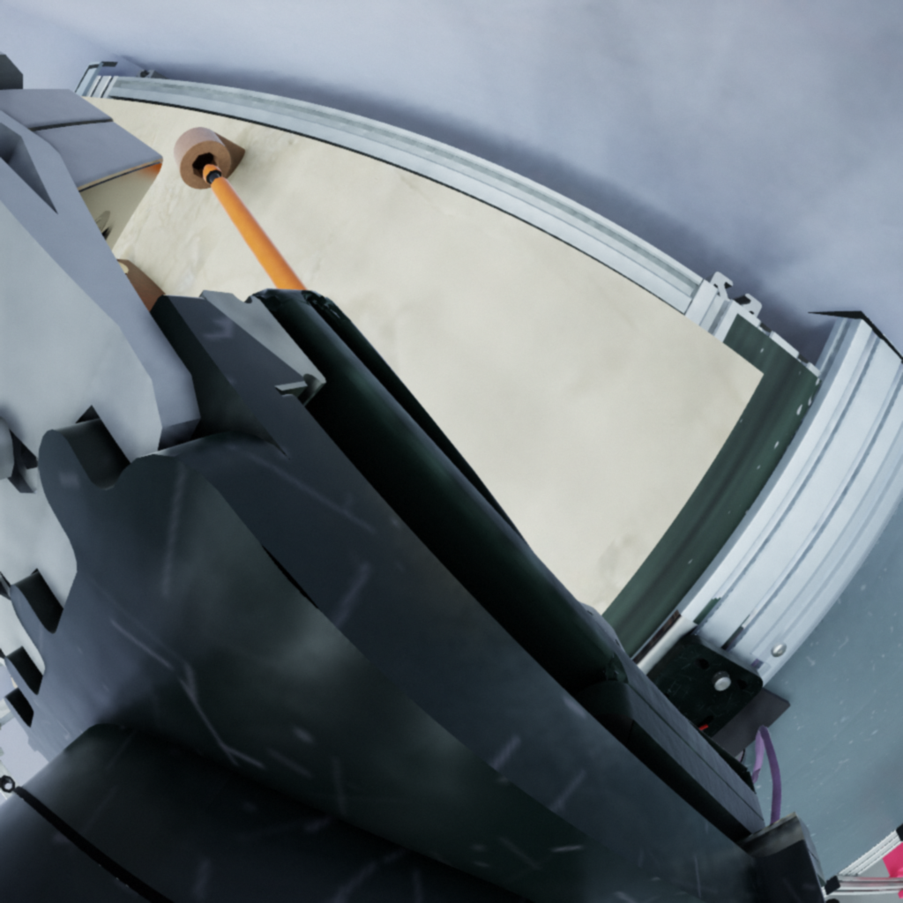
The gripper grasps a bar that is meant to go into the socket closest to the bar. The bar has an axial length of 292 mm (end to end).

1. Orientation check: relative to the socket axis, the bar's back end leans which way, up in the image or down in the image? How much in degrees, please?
Down, 9°
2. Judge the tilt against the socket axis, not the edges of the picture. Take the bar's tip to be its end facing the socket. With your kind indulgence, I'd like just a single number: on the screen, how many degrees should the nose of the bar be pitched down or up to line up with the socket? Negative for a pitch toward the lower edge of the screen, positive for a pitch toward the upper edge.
-9°
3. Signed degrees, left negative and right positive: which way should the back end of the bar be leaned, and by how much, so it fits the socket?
-3°
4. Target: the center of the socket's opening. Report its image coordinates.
(205, 165)
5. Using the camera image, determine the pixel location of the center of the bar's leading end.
(207, 167)
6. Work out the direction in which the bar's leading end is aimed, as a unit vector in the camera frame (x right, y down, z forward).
[-0.60, -0.77, 0.22]
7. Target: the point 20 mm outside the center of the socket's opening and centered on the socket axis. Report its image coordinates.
(211, 175)
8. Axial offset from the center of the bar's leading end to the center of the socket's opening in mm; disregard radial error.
4 mm
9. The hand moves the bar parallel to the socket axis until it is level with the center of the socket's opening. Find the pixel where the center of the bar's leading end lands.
(206, 165)
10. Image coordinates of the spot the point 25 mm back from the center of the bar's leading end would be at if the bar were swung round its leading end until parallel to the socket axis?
(214, 180)
